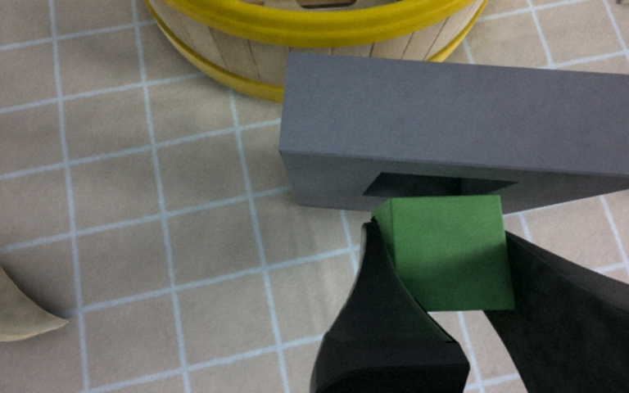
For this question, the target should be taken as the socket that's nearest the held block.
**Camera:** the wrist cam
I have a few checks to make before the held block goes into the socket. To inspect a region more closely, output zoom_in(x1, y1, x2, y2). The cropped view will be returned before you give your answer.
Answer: zoom_in(230, 63, 560, 393)
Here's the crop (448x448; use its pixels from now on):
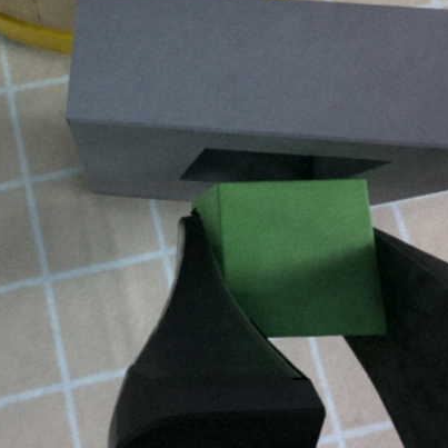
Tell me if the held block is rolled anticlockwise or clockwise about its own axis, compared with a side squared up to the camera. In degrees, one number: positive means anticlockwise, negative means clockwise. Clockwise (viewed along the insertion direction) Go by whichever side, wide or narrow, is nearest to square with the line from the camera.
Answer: -19
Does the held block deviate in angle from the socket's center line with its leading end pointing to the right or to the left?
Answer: left
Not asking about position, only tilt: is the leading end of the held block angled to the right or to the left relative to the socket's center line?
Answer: left
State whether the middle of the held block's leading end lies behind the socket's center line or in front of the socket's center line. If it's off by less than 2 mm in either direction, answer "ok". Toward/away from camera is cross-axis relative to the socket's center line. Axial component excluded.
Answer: behind
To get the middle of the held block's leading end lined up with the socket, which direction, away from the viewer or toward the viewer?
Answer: toward
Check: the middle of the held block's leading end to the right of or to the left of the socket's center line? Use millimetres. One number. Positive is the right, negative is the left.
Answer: -0.1
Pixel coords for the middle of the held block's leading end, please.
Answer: (266, 191)
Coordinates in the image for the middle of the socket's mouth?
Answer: (267, 172)
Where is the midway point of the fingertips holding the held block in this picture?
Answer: (256, 241)
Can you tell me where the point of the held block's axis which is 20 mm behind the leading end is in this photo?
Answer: (273, 268)
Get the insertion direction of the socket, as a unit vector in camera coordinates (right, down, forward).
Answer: [0.08, -0.98, 0.17]
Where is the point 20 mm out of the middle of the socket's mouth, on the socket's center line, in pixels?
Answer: (265, 252)
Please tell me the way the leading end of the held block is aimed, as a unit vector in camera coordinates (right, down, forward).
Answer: [-0.03, -0.98, 0.19]
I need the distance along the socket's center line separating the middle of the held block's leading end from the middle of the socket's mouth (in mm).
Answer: 3.7
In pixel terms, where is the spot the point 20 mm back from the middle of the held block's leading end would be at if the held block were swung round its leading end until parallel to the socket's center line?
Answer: (265, 268)
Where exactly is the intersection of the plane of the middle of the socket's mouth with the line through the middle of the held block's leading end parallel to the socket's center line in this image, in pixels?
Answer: (266, 177)
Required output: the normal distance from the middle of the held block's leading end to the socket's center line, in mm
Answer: 7.1
